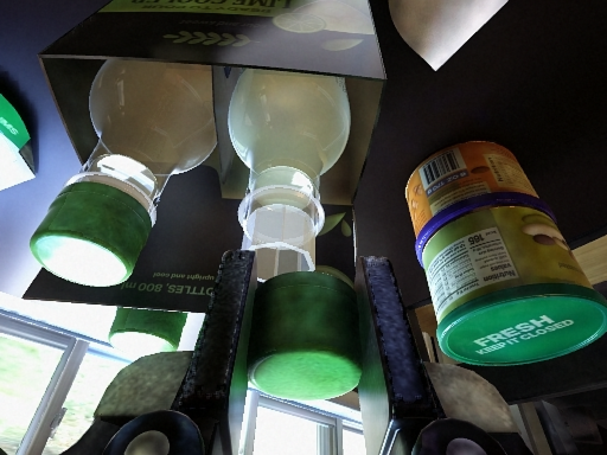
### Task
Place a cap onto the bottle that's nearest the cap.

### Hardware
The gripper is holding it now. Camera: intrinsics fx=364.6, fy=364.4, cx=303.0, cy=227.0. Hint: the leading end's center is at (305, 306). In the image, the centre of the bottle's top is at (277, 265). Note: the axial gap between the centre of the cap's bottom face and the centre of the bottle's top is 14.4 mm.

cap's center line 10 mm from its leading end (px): (304, 344)
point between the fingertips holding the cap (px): (307, 283)
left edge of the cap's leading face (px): (251, 303)
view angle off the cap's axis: 55°
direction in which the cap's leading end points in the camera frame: [0.02, -0.67, 0.74]
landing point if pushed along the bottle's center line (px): (306, 257)
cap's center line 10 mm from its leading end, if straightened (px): (304, 346)
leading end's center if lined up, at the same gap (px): (273, 313)

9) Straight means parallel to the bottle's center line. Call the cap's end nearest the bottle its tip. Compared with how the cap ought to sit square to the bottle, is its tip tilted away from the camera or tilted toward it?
Away from the camera

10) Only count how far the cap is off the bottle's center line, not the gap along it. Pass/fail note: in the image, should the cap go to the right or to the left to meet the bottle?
To the left

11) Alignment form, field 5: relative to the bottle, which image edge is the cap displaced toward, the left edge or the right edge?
Right edge

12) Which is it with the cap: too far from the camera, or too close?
Too close to the camera, 4.2 mm.

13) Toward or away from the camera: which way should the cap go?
Away from the camera
